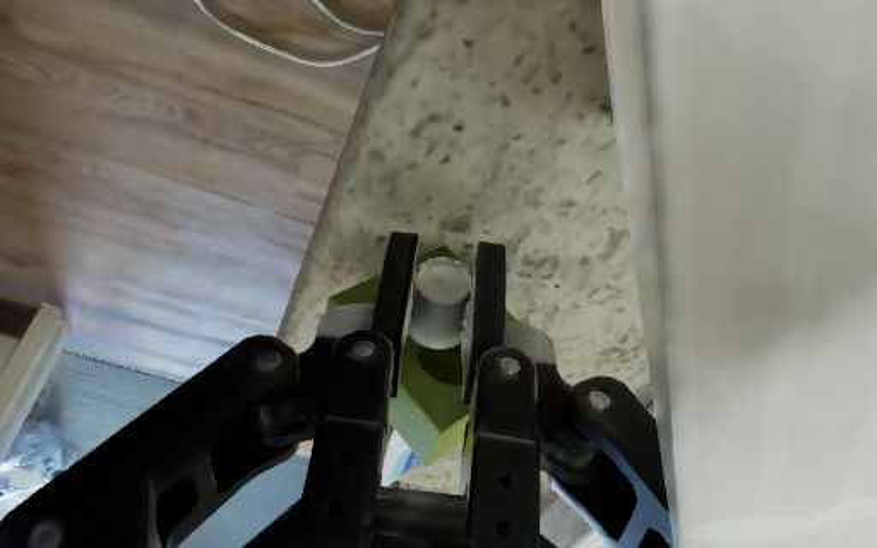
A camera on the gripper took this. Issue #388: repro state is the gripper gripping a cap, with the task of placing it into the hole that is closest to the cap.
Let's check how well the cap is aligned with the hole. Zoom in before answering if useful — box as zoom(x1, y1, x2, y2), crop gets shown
zoom(320, 250, 510, 440)
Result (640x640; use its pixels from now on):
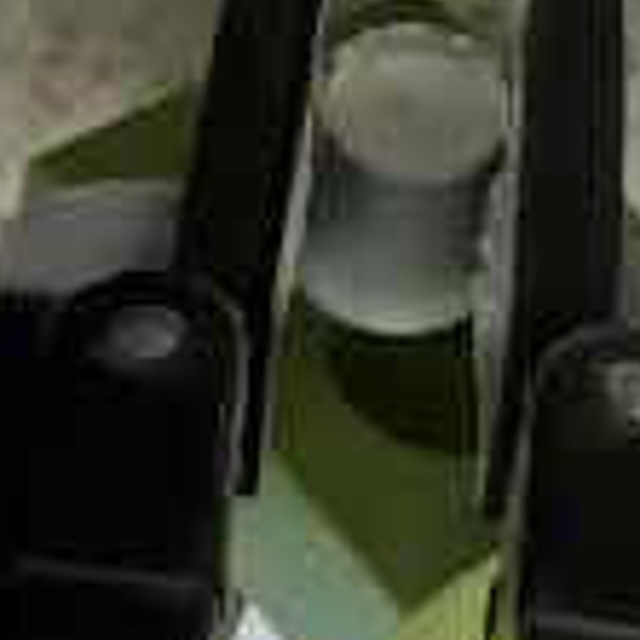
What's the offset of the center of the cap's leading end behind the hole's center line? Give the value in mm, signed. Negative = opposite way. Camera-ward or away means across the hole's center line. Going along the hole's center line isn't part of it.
0.5
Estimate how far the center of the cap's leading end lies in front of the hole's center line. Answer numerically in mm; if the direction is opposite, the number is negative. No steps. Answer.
-0.5
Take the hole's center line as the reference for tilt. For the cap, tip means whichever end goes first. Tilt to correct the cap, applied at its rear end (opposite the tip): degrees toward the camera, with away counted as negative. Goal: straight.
-7°
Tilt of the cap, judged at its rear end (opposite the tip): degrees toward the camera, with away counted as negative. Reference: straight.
7°
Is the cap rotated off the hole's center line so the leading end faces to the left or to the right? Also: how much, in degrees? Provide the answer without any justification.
7° right
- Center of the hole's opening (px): (442, 350)
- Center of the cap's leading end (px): (395, 240)
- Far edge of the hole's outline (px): (476, 260)
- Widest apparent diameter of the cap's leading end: 232 px
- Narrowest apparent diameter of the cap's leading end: 189 px
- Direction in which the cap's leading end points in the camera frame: [-0.08, 0.61, 0.79]
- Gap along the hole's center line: 9.9 mm
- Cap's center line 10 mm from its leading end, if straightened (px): (425, 160)
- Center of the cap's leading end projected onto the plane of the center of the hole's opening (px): (368, 314)
